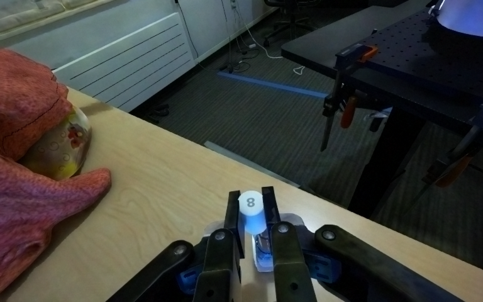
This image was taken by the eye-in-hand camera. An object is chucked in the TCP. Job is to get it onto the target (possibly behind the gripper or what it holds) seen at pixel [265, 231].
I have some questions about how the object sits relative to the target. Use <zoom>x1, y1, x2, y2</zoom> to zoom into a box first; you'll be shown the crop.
<zoom>220, 190, 320, 290</zoom>
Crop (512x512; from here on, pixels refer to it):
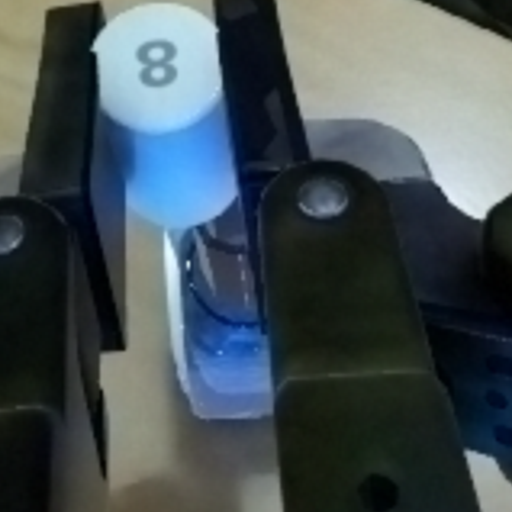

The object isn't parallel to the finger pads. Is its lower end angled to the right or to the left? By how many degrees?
0 degrees

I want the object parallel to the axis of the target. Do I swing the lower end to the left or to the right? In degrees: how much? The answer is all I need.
0 degrees

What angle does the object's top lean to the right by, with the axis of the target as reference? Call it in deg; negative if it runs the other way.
0

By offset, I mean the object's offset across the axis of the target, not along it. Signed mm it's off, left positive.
6.2 mm

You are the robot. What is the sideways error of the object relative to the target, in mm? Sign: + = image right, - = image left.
-6.2 mm

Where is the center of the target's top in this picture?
(234, 209)

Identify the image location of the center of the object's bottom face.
(180, 162)

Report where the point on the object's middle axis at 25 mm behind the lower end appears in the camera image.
(160, 73)

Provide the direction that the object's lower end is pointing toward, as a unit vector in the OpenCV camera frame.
[0.14, 0.67, 0.73]

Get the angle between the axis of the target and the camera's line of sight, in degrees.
21 degrees

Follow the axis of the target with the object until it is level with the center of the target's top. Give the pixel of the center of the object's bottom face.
(194, 220)

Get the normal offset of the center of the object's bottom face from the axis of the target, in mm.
6.2 mm
